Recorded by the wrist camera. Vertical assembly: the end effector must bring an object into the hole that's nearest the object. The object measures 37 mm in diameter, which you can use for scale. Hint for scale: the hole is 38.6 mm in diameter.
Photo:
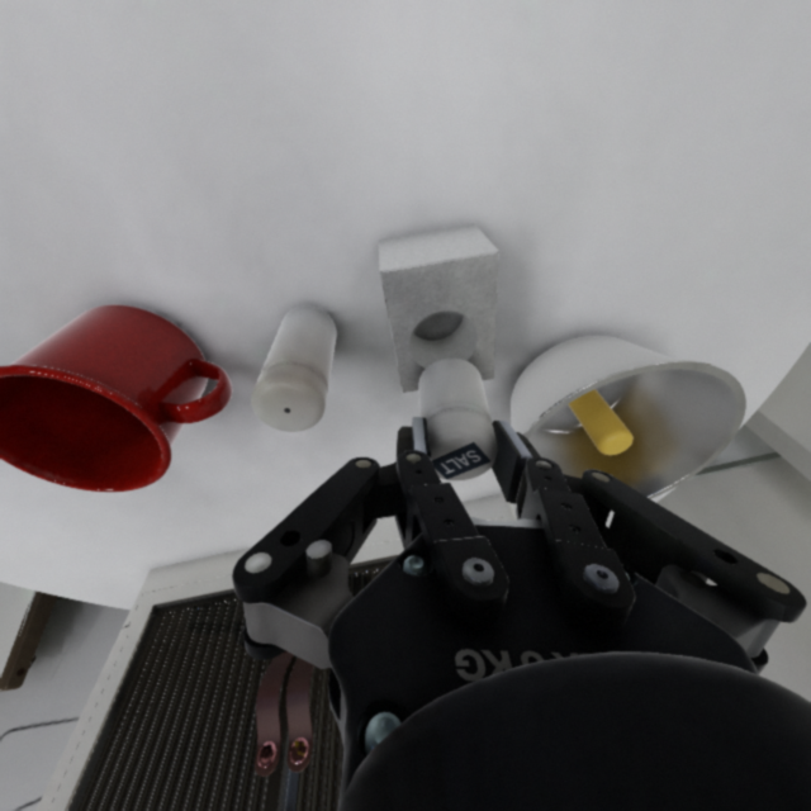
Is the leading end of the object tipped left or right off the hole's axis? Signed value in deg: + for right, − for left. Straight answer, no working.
5
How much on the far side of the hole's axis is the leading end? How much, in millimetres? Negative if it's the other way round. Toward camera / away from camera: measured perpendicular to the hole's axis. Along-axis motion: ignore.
23.3
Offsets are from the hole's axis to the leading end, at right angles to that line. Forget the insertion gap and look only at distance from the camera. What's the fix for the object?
Move it toward the camera.
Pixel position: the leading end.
(449, 382)
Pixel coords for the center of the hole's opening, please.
(443, 343)
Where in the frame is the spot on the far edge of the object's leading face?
(456, 403)
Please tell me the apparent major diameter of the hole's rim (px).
69
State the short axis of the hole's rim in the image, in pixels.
58
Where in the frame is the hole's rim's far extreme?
(451, 369)
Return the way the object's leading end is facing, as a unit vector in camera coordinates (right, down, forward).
[0.02, -0.67, 0.74]
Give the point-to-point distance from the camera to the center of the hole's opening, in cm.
19.8 cm
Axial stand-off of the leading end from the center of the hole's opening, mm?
6.2 mm
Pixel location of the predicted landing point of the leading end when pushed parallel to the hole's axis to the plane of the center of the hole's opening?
(447, 375)
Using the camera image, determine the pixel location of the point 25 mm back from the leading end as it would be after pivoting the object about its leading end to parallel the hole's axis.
(457, 409)
